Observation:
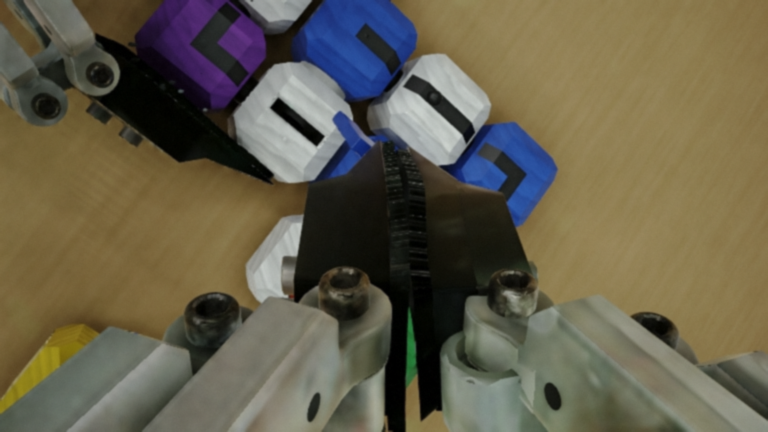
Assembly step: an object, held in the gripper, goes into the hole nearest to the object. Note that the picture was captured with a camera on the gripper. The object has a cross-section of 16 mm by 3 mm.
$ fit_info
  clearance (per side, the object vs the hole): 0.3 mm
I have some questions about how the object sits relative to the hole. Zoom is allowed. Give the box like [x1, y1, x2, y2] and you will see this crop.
[230, 40, 400, 210]
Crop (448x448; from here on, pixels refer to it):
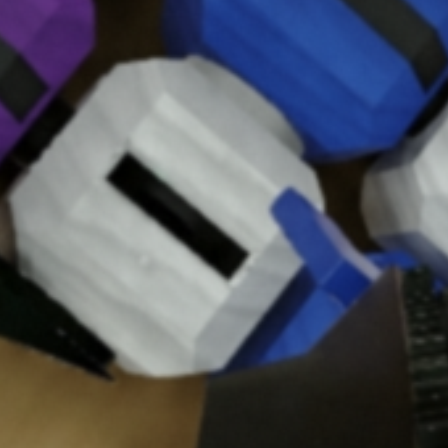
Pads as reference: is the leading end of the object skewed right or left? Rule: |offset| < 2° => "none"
Left
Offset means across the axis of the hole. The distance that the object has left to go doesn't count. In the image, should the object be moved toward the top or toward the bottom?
Top
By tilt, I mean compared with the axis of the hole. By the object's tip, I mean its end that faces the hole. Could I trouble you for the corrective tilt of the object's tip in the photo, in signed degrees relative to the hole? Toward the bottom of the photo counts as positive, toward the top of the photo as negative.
+20°
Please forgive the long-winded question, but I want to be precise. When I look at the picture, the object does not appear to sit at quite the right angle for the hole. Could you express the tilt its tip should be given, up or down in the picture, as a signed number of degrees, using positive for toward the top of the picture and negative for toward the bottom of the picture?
-20°
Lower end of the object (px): [336, 242]
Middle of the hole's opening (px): [179, 216]
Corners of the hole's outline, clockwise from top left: [128, 150], [251, 253], [229, 281], [105, 178]
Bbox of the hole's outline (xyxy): [105, 150, 251, 281]
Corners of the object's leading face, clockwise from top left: [282, 182], [403, 282], [387, 299], [267, 200]
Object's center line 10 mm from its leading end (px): [364, 279]
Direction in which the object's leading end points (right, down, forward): [-0.27, -0.42, 0.86]
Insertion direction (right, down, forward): [-0.33, -0.09, 0.94]
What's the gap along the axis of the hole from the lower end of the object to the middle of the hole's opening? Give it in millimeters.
Unclear when looking along the axis: probably 29 to 48 mm. A look from the side would settle it.
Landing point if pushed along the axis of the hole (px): [253, 253]
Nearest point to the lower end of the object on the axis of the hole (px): [249, 197]
